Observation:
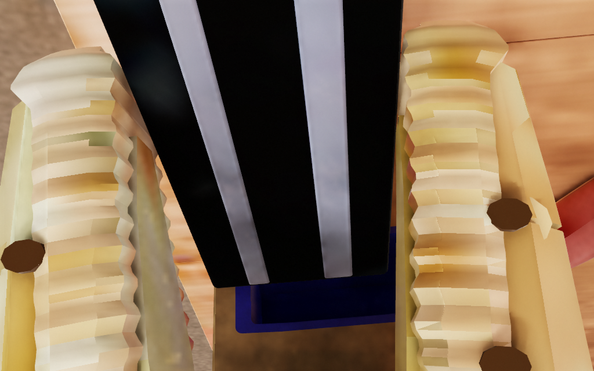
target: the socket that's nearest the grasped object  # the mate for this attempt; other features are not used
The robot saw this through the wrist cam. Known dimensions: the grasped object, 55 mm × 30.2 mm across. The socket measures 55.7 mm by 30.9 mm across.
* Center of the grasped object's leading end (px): (298, 242)
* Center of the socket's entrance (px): (331, 276)
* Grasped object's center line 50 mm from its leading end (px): (281, 144)
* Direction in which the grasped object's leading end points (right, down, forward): [0.09, 0.59, 0.80]
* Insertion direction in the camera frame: [0.06, 0.61, 0.79]
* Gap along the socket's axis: 0.016 m
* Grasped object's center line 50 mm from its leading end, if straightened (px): (286, 140)
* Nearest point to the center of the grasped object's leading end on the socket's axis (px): (331, 252)
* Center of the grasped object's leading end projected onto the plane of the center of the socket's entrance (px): (300, 267)
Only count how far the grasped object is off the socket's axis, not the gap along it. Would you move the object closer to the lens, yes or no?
Yes
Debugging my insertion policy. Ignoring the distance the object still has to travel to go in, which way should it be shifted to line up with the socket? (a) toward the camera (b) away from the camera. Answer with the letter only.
a
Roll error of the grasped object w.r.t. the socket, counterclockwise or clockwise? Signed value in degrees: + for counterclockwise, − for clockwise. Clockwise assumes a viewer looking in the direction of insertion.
-1
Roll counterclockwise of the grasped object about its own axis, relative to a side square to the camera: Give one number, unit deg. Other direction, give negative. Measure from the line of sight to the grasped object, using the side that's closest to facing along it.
-5
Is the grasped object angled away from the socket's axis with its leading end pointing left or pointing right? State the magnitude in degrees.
Right, 1°
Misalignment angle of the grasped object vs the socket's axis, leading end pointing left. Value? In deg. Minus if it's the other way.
-1
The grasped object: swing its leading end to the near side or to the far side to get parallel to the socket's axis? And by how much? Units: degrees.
Near side, 1°
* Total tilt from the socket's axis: 2°
